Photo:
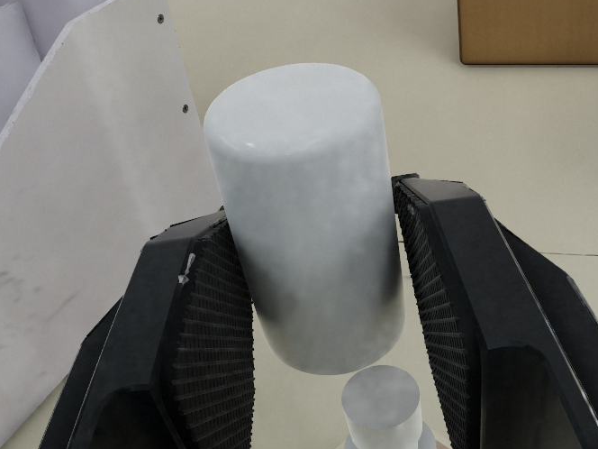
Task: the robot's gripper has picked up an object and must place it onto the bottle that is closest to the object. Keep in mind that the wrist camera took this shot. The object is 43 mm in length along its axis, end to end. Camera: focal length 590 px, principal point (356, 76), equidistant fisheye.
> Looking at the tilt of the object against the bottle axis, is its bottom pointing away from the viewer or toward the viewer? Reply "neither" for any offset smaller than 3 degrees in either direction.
neither

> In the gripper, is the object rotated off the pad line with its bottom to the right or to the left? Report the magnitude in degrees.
1.1 degrees right

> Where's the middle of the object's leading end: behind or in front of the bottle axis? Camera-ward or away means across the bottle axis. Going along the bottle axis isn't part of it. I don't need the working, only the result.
behind

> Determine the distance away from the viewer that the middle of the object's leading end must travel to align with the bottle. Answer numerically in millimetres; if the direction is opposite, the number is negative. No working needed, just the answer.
-5.7

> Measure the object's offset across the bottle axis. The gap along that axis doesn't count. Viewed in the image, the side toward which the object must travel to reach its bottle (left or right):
Right

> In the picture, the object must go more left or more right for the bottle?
More right
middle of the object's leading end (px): (334, 318)
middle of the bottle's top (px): (380, 394)
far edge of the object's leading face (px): (326, 270)
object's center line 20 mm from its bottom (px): (315, 231)
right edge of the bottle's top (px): (419, 385)
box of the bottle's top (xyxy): [340, 362, 419, 427]
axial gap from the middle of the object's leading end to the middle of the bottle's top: 17.6 mm
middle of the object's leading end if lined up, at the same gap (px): (370, 339)
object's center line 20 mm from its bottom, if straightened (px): (315, 234)
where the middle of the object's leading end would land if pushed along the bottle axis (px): (347, 375)
